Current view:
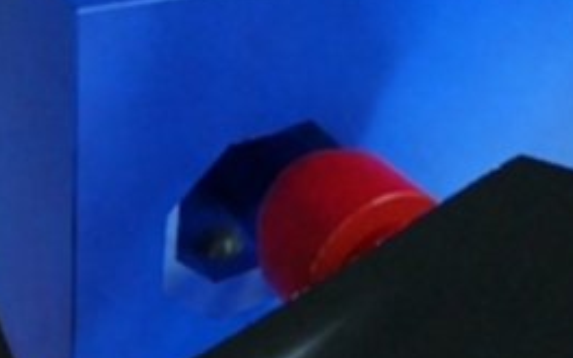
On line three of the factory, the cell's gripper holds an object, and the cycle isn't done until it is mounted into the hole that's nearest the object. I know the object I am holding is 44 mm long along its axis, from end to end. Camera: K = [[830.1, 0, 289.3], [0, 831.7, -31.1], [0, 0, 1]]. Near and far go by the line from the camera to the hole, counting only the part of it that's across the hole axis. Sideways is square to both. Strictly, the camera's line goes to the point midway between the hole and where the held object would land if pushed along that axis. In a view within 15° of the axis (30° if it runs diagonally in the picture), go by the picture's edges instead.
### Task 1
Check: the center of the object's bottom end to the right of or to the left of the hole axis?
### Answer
Right
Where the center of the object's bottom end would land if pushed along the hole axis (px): (288, 182)
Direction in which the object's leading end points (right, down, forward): [-0.49, -0.28, 0.83]
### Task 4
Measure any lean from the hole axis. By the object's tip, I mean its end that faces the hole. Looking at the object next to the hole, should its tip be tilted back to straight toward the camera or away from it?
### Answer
Its tip should be tilted back toward the camera.
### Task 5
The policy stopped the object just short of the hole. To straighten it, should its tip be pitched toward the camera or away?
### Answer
Its tip should be pitched toward the camera.
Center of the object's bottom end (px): (311, 205)
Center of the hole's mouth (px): (262, 221)
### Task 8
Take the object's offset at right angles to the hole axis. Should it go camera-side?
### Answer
No.
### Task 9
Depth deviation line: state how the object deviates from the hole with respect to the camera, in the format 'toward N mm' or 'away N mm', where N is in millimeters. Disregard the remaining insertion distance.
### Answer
toward 1.4 mm
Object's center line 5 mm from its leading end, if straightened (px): (341, 235)
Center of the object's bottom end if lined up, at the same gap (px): (284, 246)
